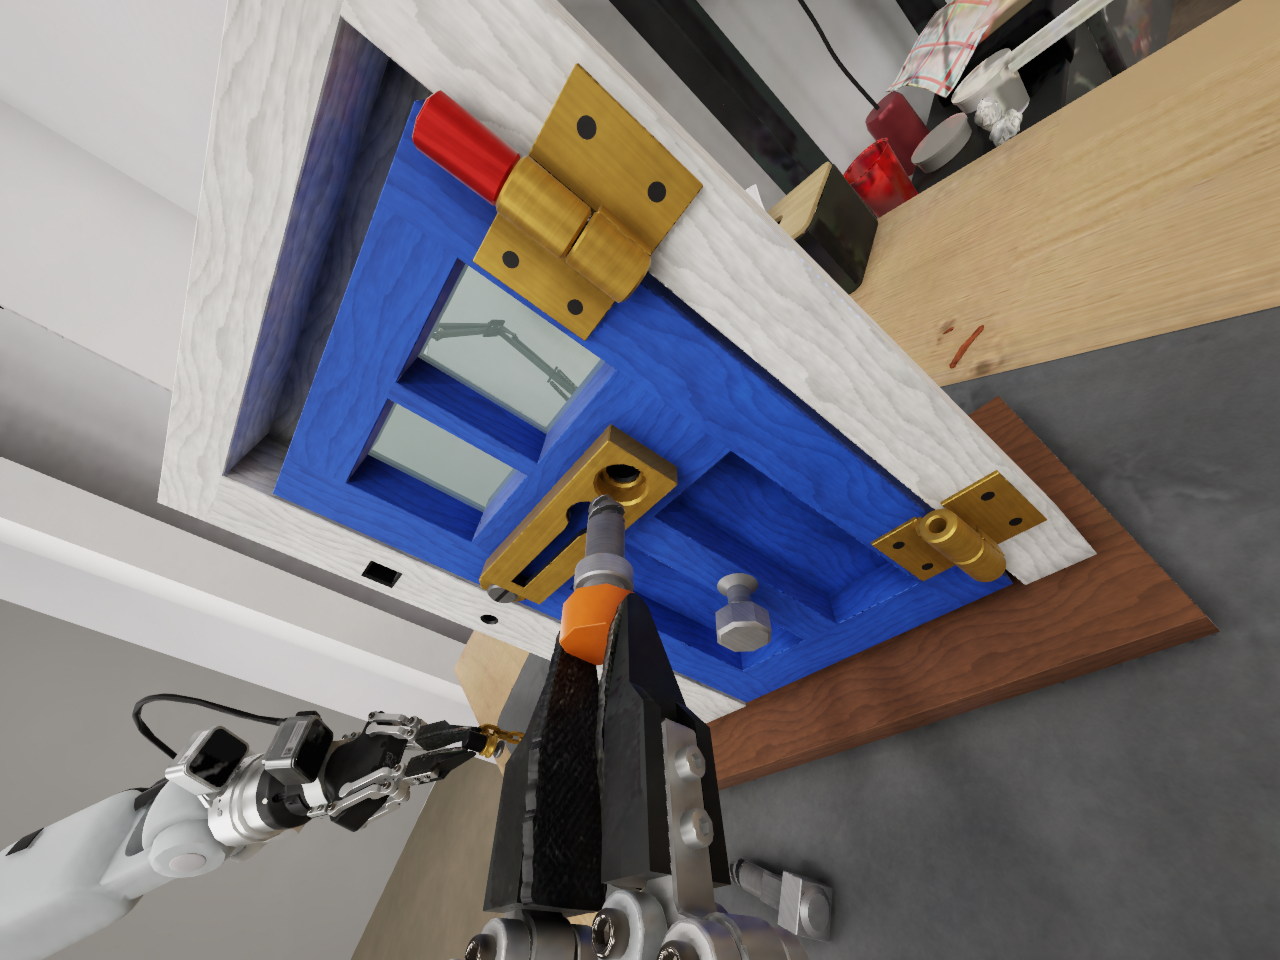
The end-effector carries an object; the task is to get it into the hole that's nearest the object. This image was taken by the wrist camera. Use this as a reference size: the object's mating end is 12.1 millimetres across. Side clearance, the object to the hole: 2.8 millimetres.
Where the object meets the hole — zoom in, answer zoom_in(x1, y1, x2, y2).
zoom_in(490, 440, 690, 640)
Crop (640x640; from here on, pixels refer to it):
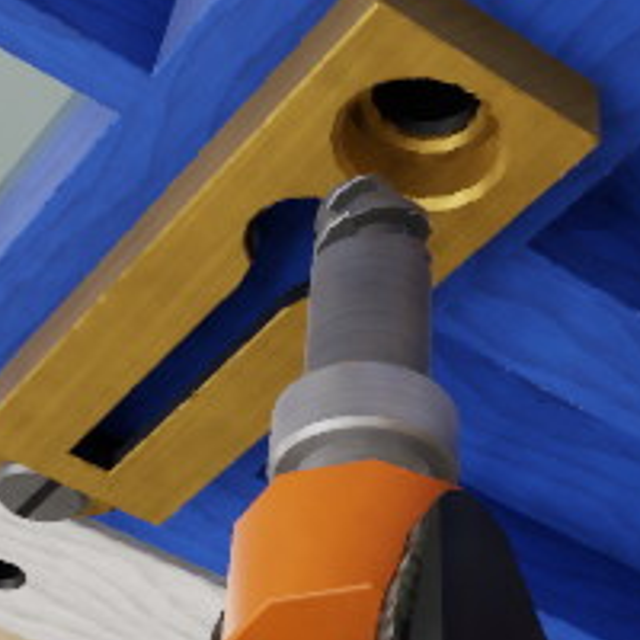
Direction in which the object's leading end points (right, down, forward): [-0.02, -0.68, 0.74]
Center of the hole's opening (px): (420, 143)
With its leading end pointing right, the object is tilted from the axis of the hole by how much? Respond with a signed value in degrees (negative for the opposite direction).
-4
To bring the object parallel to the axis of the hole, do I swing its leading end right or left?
Right
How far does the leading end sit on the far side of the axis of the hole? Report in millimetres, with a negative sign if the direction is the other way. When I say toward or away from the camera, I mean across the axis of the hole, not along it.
0
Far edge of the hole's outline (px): (412, 202)
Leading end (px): (375, 178)
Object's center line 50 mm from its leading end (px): (358, 601)
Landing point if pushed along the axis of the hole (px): (381, 137)
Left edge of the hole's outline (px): (339, 133)
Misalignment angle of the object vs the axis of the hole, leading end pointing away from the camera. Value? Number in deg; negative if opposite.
-1
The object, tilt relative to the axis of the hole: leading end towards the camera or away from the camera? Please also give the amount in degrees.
Towards, 1°
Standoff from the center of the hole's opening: 6 mm
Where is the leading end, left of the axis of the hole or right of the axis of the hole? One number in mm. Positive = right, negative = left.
-4
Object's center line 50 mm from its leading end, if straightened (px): (317, 593)
